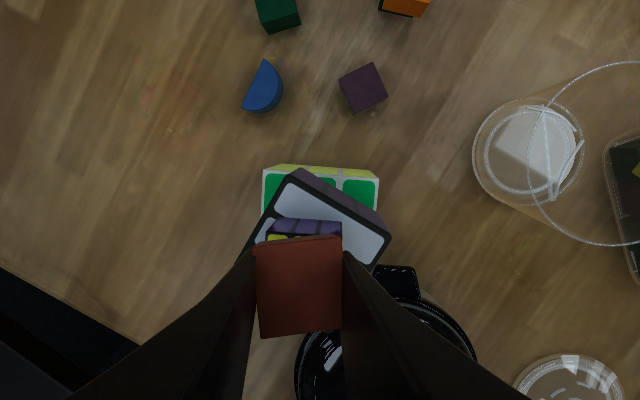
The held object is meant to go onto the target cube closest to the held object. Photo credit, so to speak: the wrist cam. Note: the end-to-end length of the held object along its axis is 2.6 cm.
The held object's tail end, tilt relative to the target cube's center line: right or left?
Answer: Right

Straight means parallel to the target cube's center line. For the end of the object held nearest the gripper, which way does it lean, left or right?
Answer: right

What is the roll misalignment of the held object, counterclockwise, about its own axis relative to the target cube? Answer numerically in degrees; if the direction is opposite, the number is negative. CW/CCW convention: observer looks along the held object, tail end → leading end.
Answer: +10

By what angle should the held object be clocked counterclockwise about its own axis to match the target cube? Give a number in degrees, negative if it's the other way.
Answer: -10

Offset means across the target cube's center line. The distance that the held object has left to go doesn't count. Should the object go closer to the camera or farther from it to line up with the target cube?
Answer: Farther

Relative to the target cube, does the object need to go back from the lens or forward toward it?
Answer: Back from the lens, 2.3 mm.

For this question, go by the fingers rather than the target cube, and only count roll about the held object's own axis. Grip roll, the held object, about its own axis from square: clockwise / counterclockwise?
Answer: Counterclockwise

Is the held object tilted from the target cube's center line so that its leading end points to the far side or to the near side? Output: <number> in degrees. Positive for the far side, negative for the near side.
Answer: +13
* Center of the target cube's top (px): (301, 271)
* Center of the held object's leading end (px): (299, 274)
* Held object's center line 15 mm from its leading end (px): (300, 281)
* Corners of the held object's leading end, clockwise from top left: (258, 241), (331, 233), (339, 306), (266, 316)
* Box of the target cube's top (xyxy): [262, 231, 342, 310]
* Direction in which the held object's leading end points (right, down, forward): [-0.08, 0.06, 1.00]
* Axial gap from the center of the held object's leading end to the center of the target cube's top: 9.2 mm
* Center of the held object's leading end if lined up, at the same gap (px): (298, 280)
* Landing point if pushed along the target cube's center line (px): (302, 265)
